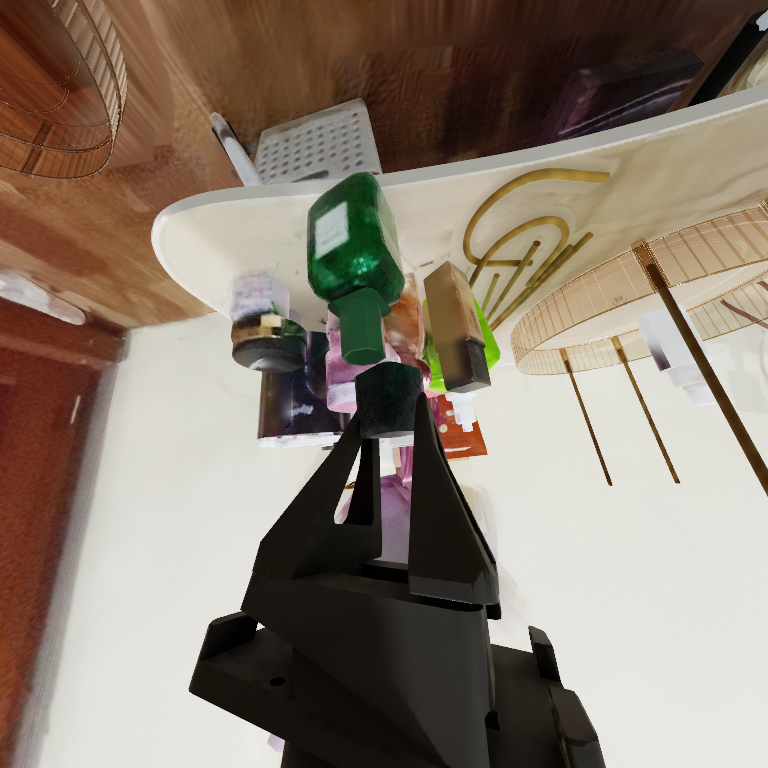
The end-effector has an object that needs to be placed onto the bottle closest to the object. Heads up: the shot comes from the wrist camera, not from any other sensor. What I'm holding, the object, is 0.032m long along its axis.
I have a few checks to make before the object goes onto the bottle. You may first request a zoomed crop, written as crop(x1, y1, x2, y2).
crop(330, 350, 460, 480)
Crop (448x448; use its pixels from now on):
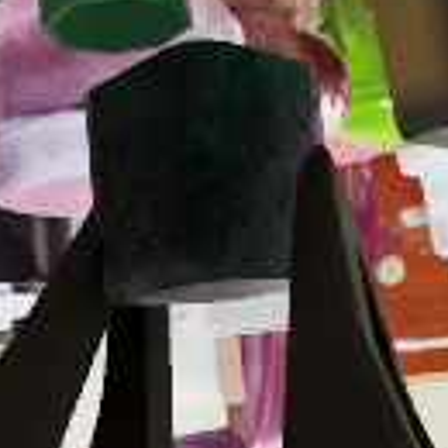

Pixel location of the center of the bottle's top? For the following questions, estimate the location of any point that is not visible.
(118,26)

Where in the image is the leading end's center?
(199,85)

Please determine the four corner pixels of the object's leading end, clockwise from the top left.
(69,100), (194,31), (333,70), (203,124)

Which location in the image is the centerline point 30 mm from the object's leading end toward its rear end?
(218,278)

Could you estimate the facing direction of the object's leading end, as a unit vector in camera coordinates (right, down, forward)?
[-0.09, -0.95, 0.30]

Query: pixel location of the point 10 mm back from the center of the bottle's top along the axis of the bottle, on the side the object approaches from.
(124,87)

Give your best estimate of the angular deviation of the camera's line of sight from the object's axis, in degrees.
70.1 degrees

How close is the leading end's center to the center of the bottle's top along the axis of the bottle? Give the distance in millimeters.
9.4 mm

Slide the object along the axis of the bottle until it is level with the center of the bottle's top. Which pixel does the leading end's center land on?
(193,30)

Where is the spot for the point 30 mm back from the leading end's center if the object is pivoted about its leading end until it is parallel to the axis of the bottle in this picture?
(221,278)

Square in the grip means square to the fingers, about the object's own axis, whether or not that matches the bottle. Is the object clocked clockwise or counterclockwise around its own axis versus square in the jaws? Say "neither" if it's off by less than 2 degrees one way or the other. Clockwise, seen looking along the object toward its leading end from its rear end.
counterclockwise

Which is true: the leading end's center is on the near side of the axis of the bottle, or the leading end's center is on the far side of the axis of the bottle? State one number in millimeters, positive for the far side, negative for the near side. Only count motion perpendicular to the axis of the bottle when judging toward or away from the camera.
4.3

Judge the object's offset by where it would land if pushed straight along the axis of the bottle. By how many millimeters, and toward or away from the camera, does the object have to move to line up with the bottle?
4.3 mm toward the camera.

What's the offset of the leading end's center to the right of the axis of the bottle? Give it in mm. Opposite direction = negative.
11.6

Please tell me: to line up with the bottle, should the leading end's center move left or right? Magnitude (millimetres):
left, 11.6 mm

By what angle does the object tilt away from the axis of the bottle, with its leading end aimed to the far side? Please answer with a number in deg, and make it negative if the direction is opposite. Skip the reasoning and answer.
0.9

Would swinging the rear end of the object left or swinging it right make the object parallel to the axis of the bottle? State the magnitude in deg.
right, 0.8 degrees
